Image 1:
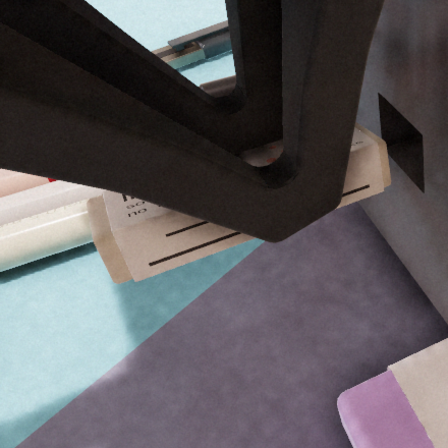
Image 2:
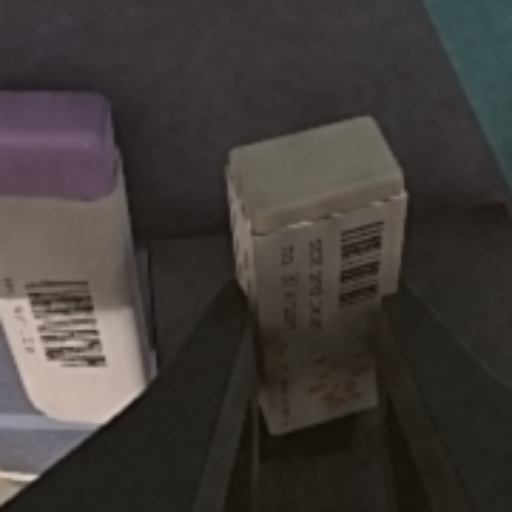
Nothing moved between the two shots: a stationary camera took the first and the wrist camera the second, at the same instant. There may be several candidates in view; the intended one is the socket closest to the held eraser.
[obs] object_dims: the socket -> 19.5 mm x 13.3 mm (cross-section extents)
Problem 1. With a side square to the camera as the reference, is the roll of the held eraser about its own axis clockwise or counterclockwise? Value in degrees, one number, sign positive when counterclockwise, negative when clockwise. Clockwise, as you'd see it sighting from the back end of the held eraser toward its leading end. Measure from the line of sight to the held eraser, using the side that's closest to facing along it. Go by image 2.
18.8
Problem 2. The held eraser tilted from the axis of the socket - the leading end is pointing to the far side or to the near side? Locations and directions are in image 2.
far side
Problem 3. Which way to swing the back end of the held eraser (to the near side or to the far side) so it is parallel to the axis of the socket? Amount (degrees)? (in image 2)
1.9° to the far side
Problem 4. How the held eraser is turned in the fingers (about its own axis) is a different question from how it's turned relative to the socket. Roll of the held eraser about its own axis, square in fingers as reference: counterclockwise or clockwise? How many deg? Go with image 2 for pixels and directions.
16.8° counterclockwise
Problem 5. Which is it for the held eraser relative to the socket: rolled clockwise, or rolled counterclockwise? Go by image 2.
counterclockwise
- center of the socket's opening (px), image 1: (400, 141)
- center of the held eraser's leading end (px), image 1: (371, 150)
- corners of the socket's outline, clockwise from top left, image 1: (377, 91), (422, 134), (424, 194), (382, 147)
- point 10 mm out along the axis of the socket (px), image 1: (354, 156)
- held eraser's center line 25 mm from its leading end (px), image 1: (249, 191)
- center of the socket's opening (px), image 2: (311, 415)
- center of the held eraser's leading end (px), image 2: (316, 395)
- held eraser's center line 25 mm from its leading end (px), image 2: (315, 302)
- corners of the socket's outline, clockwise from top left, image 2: (238, 384), (367, 368), (387, 444), (251, 464)
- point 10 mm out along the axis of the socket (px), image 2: (315, 383)
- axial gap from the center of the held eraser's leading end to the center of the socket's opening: 6.1 mm
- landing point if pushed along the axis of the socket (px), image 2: (313, 414)
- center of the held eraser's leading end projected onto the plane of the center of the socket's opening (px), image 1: (399, 141)
